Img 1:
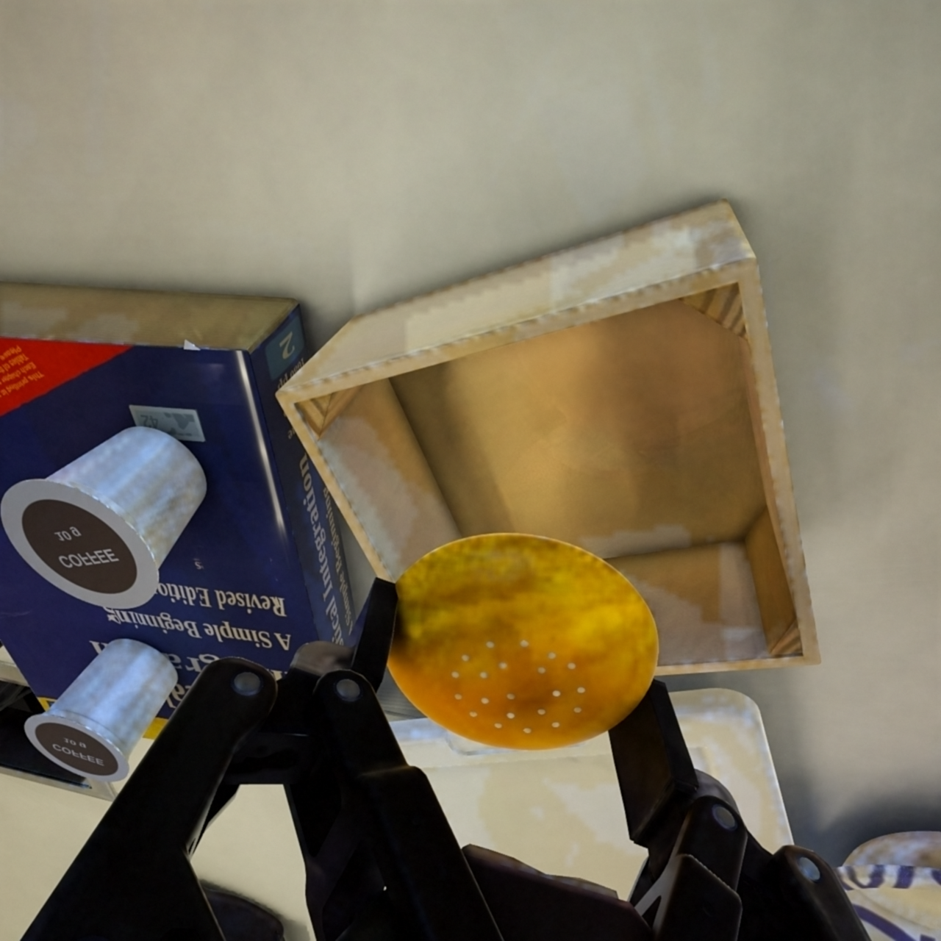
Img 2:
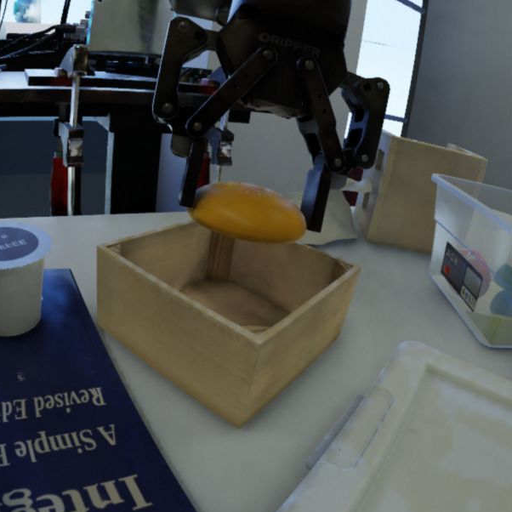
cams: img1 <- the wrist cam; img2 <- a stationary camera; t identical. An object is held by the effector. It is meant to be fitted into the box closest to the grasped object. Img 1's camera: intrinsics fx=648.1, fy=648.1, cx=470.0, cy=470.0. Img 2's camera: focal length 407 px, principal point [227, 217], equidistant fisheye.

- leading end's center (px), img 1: [517, 633]
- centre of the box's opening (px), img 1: [555, 532]
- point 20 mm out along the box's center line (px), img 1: [547, 577]
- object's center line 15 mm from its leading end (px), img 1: [512, 677]
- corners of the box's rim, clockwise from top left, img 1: [293, 402], [739, 277], [804, 656], [448, 682]
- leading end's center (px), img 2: [245, 222]
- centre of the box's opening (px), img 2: [236, 258]
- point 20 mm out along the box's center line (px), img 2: [240, 230]
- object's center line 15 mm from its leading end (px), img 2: [250, 199]
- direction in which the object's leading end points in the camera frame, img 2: [-0.20, 0.94, 0.28]
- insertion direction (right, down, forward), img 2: [-0.13, 0.93, 0.34]
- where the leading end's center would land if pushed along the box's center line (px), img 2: [237, 267]
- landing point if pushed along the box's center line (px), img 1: [533, 559]
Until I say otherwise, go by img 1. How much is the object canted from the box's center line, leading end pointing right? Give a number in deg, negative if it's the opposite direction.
-5
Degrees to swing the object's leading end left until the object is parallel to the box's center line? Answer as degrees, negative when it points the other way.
-5
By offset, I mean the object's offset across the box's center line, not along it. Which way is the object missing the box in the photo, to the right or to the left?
It's missing it to the left.
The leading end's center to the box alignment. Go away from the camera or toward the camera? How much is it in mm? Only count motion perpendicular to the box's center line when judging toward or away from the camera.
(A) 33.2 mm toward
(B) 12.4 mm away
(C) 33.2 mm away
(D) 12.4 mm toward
D
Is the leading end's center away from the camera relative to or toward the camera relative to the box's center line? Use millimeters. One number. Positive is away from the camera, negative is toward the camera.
+12.4
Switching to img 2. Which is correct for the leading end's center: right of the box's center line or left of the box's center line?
right
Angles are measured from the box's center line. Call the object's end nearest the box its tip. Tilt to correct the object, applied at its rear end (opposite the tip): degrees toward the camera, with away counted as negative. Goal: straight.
3°
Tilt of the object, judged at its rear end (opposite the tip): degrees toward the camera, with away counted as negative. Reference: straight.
-3°
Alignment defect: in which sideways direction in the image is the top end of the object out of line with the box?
Right
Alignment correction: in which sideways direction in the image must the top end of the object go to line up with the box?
Left
